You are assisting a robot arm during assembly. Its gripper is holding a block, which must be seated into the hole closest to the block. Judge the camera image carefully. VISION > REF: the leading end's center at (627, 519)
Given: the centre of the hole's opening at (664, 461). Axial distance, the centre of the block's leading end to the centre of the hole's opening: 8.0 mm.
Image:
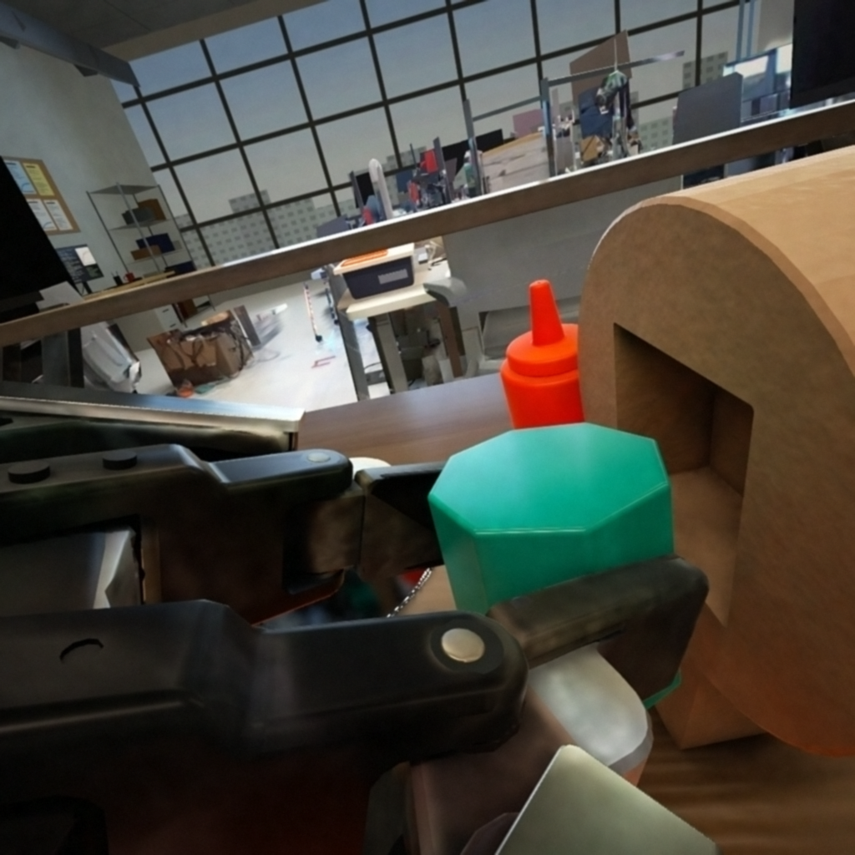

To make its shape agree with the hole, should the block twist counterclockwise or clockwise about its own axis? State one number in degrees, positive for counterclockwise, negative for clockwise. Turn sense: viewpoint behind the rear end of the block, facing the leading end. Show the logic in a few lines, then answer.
Across its leading end, its midline runs from (591, 503) to (669, 537)
Matched to the hole, that would run from (591, 498) to (669, 543)
So it's rolled about 8° counterclockwise
=> -8
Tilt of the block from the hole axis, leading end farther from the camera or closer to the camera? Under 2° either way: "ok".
farther
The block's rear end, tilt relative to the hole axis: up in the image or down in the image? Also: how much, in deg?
down, 14°
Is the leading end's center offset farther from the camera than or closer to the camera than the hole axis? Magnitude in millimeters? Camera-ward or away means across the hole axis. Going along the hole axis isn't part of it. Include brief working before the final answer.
Leading end at (627, 519), hole at (664, 461)
Gap along the axis ≈ 8.0 mm
Pushed straight in, it lands at (666, 510)
Its miss has a component of 14.4 px farther from the camera
Scale that way ≈ 2.14 px/mm
Offset = 14.4 / 2.14 = 6.7 mm
=> farther, 6.7 mm
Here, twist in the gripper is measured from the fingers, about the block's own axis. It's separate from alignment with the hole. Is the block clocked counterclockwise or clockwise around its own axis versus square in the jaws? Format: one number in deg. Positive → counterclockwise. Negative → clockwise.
7
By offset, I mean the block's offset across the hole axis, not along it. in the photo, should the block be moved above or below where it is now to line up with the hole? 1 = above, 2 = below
1
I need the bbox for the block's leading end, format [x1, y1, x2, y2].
[581, 419, 673, 621]
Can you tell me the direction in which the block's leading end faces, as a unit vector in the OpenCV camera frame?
[0.86, -0.35, 0.38]
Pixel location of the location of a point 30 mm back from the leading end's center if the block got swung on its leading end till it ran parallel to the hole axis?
(481, 552)
